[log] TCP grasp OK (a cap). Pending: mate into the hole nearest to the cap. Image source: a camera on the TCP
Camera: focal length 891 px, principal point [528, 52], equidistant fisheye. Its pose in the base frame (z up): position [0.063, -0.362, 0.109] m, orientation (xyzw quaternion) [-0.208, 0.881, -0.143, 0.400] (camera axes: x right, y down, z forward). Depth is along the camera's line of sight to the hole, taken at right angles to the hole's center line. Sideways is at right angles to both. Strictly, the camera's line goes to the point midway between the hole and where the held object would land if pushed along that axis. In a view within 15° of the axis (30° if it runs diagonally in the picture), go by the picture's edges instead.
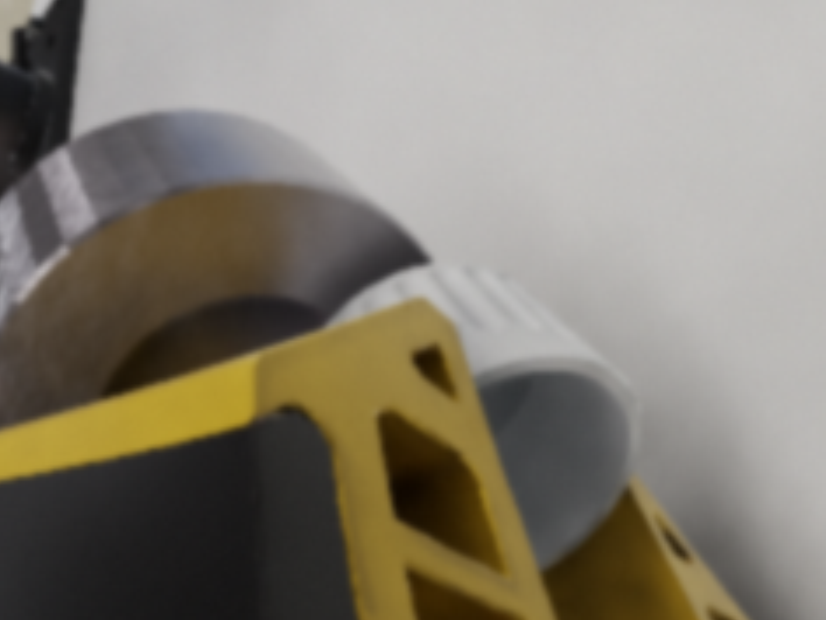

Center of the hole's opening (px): [236, 421]
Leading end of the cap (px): [424, 374]
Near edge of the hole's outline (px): [154, 328]
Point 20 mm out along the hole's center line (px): [318, 547]
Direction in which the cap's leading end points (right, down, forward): [-0.47, -0.25, 0.85]
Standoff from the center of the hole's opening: 4.1 mm
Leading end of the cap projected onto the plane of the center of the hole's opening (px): [405, 355]
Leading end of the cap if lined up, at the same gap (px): [250, 444]

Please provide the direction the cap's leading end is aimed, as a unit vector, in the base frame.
[0.99, -0.07, -0.14]

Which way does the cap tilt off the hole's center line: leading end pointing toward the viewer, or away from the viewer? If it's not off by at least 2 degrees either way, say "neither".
Away

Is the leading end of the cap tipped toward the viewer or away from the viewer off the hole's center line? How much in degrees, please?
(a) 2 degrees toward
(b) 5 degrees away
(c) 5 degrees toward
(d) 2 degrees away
b

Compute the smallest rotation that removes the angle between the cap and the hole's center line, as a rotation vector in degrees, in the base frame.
[0, -8, 4]

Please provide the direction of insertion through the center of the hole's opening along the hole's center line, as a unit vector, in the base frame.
[1.00, 0.00, 0.00]

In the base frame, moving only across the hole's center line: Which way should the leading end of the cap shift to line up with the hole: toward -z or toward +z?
+z
